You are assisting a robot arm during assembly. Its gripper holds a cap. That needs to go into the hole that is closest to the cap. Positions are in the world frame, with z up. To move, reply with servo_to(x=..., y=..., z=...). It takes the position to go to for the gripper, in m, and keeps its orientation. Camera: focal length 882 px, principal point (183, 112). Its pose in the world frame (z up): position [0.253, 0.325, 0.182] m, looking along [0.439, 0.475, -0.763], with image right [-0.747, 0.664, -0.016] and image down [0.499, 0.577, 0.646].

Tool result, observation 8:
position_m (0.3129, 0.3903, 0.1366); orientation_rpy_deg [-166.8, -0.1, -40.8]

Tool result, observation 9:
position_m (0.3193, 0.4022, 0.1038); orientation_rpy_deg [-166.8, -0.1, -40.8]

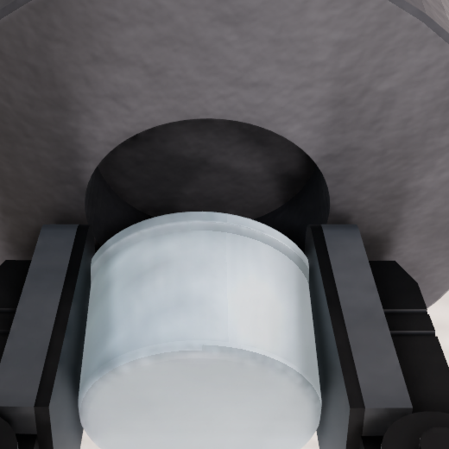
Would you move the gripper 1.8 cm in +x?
servo_to(x=0.3373, y=0.4022, z=0.1038)
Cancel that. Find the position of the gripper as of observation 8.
(0.3129, 0.3903, 0.1366)
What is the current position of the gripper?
(0.3193, 0.4022, 0.1038)
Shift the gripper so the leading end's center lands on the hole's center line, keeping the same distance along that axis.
servo_to(x=0.3105, y=0.3937, z=0.1038)
